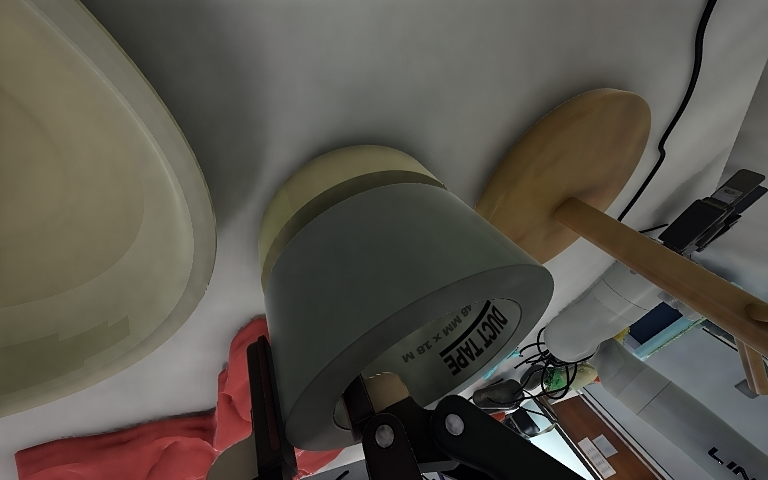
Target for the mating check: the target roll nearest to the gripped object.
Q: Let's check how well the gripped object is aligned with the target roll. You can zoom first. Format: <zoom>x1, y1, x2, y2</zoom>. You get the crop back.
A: <zoom>170, 40, 580, 450</zoom>
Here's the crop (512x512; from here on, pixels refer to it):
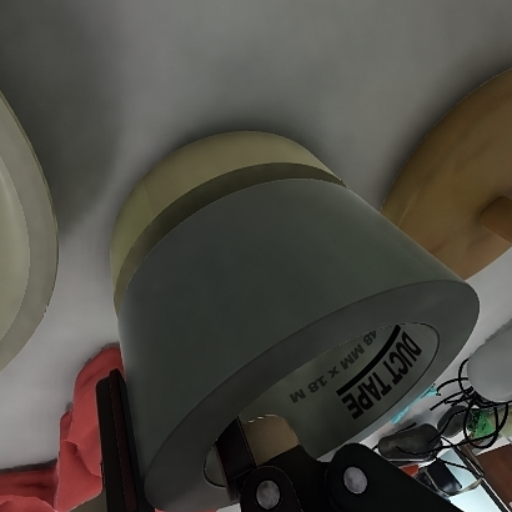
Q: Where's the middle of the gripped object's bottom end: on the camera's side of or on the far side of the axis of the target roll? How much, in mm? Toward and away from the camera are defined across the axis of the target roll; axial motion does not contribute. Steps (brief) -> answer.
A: Leading end at (264, 300), target roll at (255, 284)
Gap along the axis ≈ 17.3 mm
Pushed straight on, it lands at (247, 271)
Its miss has a component of 14.9 px towards the camera
Scale that way ≈ 1.52 px/mm
Offset = 14.9 / 1.52 = 9.8 mm
Answer: 9.8 mm to the camera's side
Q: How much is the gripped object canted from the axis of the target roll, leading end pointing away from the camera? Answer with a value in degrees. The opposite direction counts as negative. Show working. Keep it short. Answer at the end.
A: Leading end at (264, 300)
30 mm back along its center line: (301, 366)
If it were straight, that would be at (301, 365)
The difference has a component of 0.2 px away from the camera
At about 1.35 px/mm, that's 0.2 / 1.35 = 0.1 mm
Its rear end leans asin(0.1 / 30) = 0° that way
Answer: 0
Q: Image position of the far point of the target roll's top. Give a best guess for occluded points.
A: (287, 340)
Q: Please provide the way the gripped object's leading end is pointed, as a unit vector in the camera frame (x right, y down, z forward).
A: [-0.41, -0.60, 0.68]
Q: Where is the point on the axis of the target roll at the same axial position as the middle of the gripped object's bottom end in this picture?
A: (271, 312)
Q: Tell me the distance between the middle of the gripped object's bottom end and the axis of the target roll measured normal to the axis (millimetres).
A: 9.8
